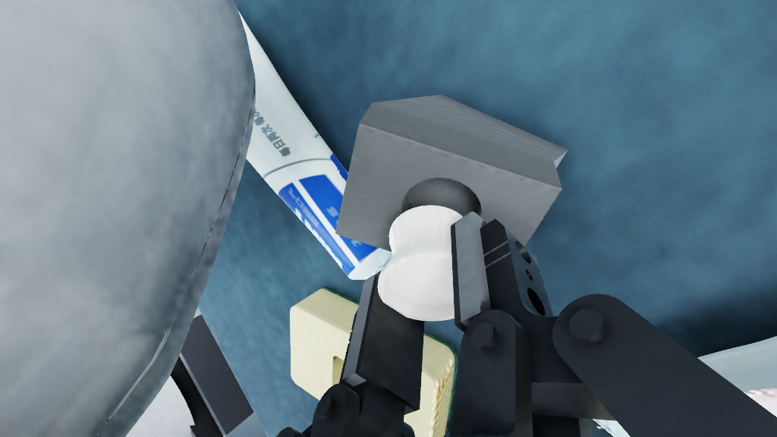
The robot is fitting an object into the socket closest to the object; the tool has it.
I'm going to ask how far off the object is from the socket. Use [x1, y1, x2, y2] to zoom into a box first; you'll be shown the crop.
[290, 150, 510, 370]
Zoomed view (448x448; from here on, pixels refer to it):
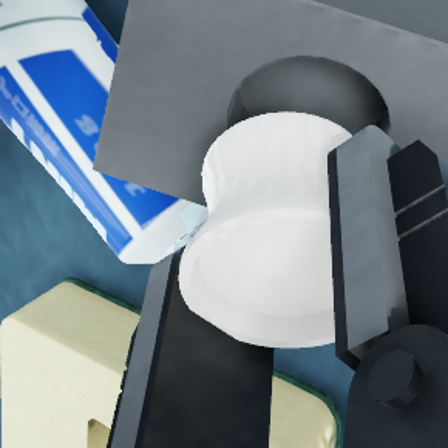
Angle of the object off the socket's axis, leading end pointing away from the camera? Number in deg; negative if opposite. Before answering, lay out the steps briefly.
If it were straight, the object would be seen about 39° from end-on
It's seen about 44° from end-on
Its back end leans 44 - 39 = 5° away from the camera, so its leading end points toward the camera
Answer: -5
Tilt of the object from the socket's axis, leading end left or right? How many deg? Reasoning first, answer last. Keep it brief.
Leading end at (284, 175)
20 mm back along its center line: (287, 273)
If it were straight, that would be at (269, 263)
The difference has a component of 19.6 px right
At about 7.13 px/mm, that's 19.6 / 7.13 = 2.7 mm
Its back end leans asin(2.7 / 20) = 8° that way, so its leading end points left
Answer: Left, 8°
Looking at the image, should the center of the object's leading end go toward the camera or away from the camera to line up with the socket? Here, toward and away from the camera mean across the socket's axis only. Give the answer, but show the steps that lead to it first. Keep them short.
Leading end at (284, 175), socket at (307, 126)
Gap along the axis ≈ 15.4 mm
Pushed straight in, it lands at (294, 121)
Its miss has a component of 3.0 px toward the camera
Scale that way ≈ 4.66 px/mm
Offset = 3.0 / 4.66 = 0.6 mm
Answer: Away
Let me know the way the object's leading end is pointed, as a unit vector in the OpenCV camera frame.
[0.06, -0.66, 0.75]
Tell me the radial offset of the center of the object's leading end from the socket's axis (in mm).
2.4 mm
